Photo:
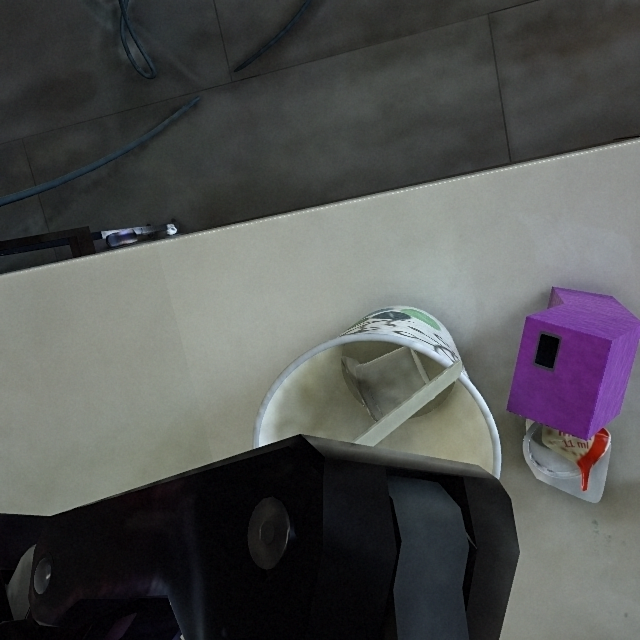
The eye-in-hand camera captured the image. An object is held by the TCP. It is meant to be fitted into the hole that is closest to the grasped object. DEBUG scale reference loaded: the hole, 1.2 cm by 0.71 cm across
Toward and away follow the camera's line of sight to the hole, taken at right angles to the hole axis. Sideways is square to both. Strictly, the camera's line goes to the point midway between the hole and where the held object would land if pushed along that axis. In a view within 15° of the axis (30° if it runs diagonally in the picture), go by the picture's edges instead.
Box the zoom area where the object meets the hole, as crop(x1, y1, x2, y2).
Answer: crop(430, 290, 620, 480)
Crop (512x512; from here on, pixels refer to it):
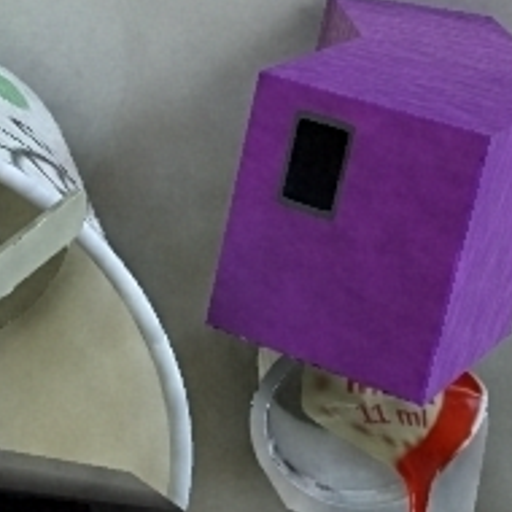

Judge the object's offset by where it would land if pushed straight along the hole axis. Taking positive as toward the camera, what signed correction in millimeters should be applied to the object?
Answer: +7.0 mm

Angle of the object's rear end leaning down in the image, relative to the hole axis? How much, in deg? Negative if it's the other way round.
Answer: +9.4

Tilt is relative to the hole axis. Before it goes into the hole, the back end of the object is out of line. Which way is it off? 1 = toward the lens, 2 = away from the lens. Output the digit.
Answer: 2

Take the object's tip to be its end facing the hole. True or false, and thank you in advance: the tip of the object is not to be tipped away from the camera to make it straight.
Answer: False

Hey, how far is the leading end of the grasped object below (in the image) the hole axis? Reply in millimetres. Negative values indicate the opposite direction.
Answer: -6.8

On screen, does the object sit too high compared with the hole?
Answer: Yes

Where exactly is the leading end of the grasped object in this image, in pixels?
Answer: (82, 207)

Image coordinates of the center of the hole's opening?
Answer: (315, 164)

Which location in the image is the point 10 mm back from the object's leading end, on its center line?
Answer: (41, 239)

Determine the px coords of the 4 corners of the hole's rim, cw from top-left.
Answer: (299, 117), (349, 131), (330, 212), (281, 197)

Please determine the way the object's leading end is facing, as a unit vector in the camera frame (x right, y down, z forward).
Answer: [0.63, -0.32, 0.71]

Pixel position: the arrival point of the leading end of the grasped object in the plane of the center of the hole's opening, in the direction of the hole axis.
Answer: (250, 139)

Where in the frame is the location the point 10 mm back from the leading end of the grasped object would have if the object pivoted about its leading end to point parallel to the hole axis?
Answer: (40, 224)

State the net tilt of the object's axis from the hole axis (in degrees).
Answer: 10.5
